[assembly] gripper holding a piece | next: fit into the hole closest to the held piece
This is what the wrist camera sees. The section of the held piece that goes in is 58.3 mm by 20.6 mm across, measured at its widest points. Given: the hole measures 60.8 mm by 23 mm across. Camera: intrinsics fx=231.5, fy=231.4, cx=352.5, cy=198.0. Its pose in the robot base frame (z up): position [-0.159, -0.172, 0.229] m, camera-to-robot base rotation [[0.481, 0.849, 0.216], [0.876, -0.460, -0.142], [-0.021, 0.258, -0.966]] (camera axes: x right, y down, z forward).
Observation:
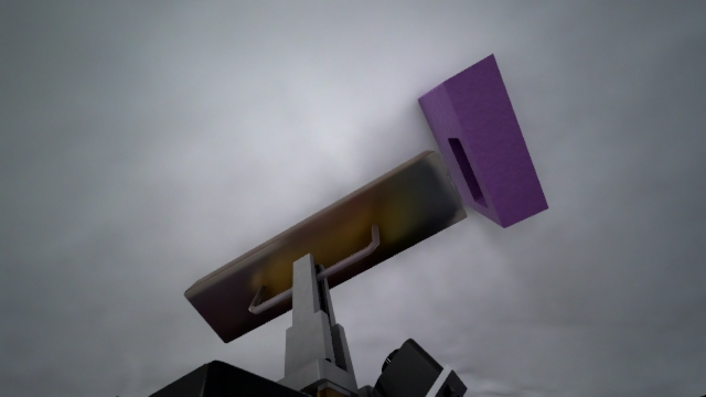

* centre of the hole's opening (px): (467, 172)
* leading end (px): (448, 182)
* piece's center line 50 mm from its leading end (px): (391, 213)
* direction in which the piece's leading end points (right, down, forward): [0.87, -0.49, -0.10]
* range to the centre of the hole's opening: 20.6 cm
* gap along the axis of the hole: 18.1 mm
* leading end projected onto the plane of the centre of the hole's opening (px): (470, 171)
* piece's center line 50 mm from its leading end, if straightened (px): (390, 211)
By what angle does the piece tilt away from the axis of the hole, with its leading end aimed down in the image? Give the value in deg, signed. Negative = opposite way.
-2.1
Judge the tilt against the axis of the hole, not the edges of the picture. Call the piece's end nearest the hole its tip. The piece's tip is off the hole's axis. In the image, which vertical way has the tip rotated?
Up
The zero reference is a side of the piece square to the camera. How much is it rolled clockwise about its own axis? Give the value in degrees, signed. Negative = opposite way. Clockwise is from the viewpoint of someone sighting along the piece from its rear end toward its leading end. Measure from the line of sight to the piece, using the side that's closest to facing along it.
+19.5
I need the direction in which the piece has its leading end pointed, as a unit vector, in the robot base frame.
[-0.02, 1.00, -0.05]
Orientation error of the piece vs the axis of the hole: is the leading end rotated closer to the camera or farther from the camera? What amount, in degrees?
farther, 2.0°
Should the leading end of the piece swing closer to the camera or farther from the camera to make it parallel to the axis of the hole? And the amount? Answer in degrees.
closer, 2.0°
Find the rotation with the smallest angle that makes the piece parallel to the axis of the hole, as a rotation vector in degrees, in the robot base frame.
[3, 0, -1]
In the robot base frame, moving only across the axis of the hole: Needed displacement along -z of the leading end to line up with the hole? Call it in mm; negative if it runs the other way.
+6.6
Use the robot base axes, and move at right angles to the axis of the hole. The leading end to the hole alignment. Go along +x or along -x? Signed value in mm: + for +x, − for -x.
+2.6
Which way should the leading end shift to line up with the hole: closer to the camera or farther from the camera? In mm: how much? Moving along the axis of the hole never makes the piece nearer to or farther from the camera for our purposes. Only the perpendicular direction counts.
Hard to tell from this view: probably between 0.0 mm and 11.0 mm farther. A closer look or another angle would help.
